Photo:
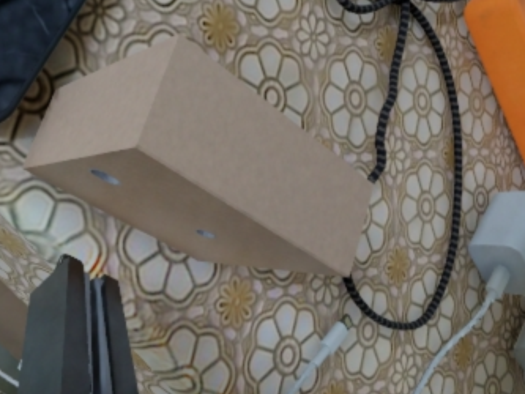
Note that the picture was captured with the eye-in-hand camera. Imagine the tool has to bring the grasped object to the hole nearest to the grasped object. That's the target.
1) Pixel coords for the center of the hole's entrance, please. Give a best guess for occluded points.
[104, 176]
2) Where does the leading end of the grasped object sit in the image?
[73, 257]
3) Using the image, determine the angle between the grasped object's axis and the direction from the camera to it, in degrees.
83
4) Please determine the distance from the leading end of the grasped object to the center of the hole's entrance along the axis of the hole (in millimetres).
24
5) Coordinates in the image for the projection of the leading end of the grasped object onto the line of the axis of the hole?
[72, 258]
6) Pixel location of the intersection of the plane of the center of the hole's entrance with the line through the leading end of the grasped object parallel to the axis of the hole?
[106, 173]
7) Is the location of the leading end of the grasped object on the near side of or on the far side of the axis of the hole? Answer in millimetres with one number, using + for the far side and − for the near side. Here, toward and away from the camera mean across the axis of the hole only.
-3
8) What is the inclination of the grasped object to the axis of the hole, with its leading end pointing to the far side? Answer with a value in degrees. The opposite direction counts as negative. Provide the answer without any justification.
0
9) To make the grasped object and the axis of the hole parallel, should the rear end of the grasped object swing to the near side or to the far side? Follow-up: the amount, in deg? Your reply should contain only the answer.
0 deg
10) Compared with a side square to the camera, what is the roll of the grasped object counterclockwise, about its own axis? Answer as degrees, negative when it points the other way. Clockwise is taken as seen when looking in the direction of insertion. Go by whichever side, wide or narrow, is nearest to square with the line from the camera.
-27
